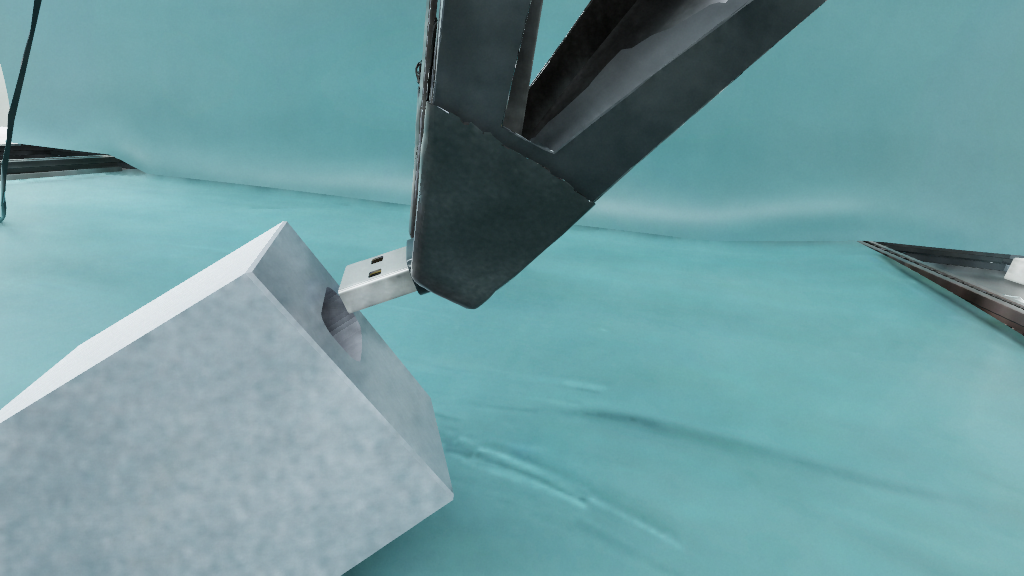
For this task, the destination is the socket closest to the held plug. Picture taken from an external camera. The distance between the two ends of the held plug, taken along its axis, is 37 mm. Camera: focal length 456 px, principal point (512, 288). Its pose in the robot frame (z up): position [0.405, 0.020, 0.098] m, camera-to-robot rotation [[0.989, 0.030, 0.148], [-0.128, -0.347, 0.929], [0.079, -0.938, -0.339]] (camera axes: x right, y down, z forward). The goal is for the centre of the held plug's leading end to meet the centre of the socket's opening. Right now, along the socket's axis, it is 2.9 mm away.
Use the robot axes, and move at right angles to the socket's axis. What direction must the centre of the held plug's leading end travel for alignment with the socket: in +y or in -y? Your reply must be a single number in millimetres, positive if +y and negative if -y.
-5
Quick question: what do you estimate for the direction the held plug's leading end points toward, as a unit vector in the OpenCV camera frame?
[-0.94, 0.32, -0.07]
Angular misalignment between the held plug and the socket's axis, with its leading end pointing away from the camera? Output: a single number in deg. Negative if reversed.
2
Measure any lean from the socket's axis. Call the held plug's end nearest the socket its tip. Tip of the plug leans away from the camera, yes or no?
Yes
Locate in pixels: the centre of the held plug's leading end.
(348, 288)
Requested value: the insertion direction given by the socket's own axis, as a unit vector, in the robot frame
[-0.82, -0.14, -0.55]
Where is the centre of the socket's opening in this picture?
(343, 322)
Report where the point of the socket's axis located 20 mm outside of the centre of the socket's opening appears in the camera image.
(445, 258)
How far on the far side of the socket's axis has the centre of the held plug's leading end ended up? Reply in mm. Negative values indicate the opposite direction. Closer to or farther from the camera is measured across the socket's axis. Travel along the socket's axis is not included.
4
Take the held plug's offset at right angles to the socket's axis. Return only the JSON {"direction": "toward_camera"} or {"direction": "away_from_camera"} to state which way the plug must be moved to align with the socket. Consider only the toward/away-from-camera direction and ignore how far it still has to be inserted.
{"direction": "toward_camera"}
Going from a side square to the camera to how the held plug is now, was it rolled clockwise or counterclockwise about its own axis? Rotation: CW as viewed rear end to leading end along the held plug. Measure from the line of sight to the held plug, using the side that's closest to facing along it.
counterclockwise
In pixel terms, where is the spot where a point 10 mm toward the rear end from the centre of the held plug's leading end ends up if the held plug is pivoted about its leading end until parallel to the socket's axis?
(396, 257)
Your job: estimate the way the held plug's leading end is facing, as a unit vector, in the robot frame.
[-0.93, -0.05, -0.36]
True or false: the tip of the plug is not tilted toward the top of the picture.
False
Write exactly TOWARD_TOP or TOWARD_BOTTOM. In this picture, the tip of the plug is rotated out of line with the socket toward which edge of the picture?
TOWARD_TOP
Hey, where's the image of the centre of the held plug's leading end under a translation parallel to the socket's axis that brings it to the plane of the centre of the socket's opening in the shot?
(333, 297)
